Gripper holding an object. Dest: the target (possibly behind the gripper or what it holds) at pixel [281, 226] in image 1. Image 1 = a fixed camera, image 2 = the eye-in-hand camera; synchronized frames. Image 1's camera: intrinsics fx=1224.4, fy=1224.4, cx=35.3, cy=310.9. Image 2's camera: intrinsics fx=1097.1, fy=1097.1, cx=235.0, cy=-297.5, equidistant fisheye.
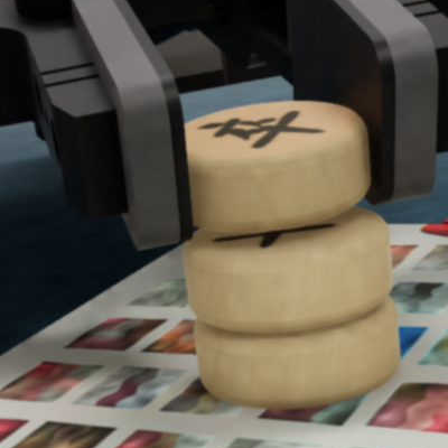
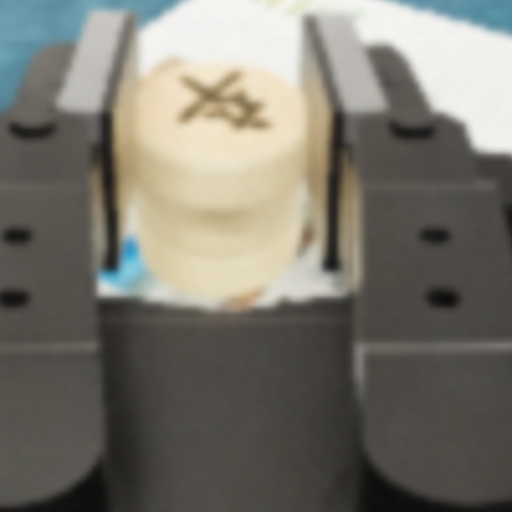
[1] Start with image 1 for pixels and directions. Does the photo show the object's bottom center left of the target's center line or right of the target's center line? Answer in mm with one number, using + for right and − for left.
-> -1.2
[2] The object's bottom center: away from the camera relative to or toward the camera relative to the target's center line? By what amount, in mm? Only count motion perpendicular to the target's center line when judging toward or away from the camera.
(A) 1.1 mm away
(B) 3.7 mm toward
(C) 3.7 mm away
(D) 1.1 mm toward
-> C
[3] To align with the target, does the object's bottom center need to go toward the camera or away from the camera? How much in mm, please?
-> 3.7 mm toward
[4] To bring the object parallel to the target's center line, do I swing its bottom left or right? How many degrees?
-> 1° right
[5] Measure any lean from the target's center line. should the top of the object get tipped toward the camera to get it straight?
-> no
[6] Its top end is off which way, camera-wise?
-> Toward the camera.
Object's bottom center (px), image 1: [268, 200]
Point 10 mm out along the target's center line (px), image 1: [273, 148]
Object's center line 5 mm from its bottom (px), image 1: [265, 163]
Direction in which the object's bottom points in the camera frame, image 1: [0.17, 0.91, 0.38]
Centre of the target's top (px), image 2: [217, 155]
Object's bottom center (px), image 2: [220, 160]
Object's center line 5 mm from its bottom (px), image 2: [220, 132]
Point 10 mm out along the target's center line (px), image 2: [217, 105]
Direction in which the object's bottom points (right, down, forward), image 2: [-0.01, 0.97, 0.25]
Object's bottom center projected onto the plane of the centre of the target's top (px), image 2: [220, 173]
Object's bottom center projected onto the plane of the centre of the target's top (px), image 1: [271, 220]
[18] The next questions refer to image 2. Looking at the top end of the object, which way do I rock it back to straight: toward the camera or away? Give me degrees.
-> Toward the camera, 6°
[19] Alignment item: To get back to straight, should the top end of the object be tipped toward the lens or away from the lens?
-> The top end should be tipped 6° toward the lens.
